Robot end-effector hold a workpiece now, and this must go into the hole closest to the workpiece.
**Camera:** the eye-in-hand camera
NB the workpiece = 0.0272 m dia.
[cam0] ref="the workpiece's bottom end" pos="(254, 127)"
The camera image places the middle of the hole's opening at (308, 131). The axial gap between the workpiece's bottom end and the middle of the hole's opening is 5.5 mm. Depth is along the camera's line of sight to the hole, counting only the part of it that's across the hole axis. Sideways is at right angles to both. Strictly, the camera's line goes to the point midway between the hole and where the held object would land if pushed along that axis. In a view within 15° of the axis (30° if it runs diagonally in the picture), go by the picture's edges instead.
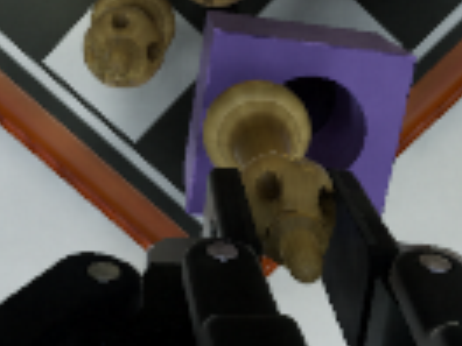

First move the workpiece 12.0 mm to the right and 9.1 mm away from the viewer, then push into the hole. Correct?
Not yet. Tilt the workpiece's back end 6.5° toward the viewer, pivoting on its leading end. Then make that move, and slide it straight in.
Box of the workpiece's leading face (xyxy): [202, 78, 306, 175]
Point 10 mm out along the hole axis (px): (315, 142)
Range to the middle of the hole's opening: 20.7 cm
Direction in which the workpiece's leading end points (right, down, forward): [0.00, -0.34, 0.94]
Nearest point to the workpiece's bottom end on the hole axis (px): (312, 137)
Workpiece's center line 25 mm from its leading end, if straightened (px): (265, 157)
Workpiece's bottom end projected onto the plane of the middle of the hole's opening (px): (252, 122)
